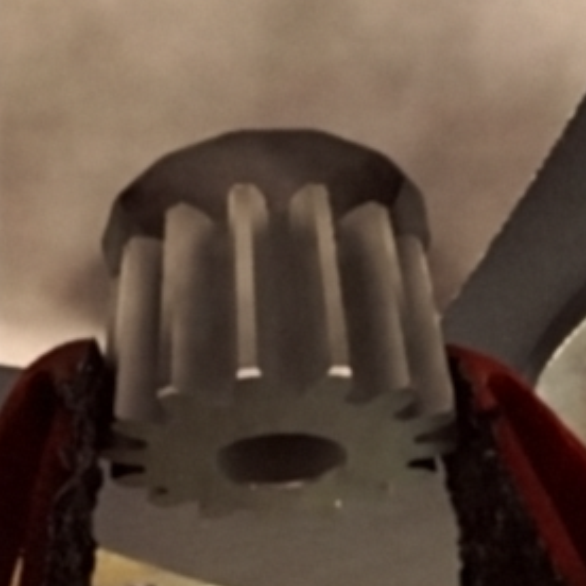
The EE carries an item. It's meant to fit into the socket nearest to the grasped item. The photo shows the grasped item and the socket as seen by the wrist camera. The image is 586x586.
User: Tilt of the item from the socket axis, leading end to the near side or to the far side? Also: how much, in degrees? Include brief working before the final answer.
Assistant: If it were straight, the item would be seen about 52° from end-on
It's seen about 53° from end-on
Its tail end leans 53 - 52 = 1° to the far side, so its leading end points to the near side
Answer: near side, 1°
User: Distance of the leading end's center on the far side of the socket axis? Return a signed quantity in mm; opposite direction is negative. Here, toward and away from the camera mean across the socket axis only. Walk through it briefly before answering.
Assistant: Leading end at [270, 291], socket at [267, 254]
Gap along the axis ≈ 2.6 mm
Pushed straight in, it lands at [269, 275]
Its miss has a component of 21.4 px to the far side
Scale that way ≈ 4.74 px/mm
Offset = 21.4 / 4.74 = 4.5 mm
Answer: 4.5
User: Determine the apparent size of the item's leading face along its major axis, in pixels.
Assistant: 311 px
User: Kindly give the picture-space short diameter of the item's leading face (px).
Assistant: 189 px
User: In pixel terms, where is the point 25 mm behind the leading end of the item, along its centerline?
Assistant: [279, 462]
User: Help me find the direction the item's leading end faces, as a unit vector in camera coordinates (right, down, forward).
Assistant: [0.02, -0.72, 0.69]
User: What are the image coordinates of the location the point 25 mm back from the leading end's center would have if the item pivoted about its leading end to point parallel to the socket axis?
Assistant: [280, 460]
